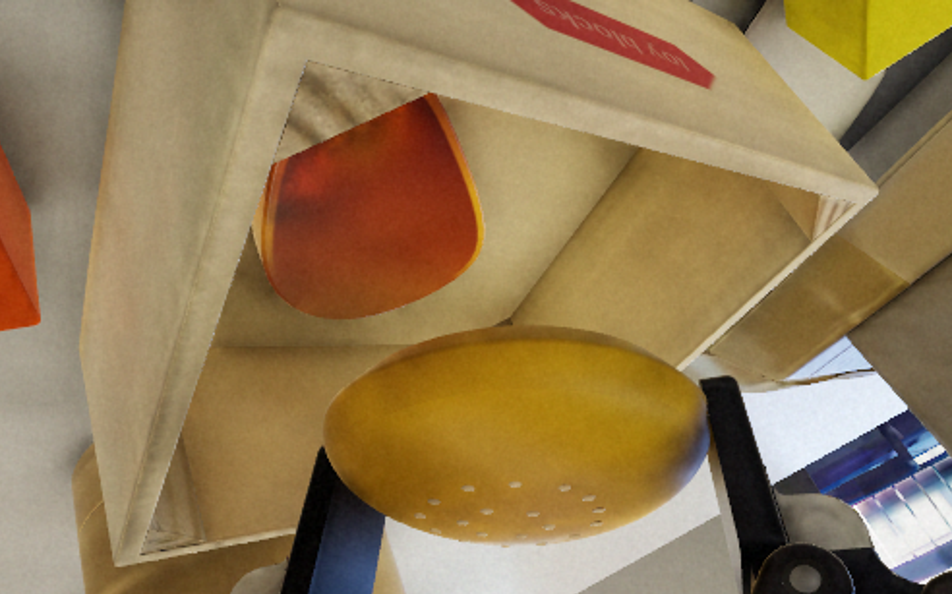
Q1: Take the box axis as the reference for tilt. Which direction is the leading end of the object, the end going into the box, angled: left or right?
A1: right
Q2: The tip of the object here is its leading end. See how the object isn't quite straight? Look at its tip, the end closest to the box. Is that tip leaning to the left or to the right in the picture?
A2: Right
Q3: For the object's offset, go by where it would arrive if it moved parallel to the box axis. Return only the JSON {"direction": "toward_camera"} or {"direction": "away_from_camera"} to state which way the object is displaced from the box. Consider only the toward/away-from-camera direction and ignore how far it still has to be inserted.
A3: {"direction": "toward_camera"}
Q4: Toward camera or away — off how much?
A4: 6.7 mm toward the camera.
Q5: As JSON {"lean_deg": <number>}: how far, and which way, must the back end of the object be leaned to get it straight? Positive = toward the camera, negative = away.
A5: {"lean_deg": -8}
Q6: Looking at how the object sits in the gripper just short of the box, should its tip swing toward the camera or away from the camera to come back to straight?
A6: Its tip should swing 8° toward the camera.
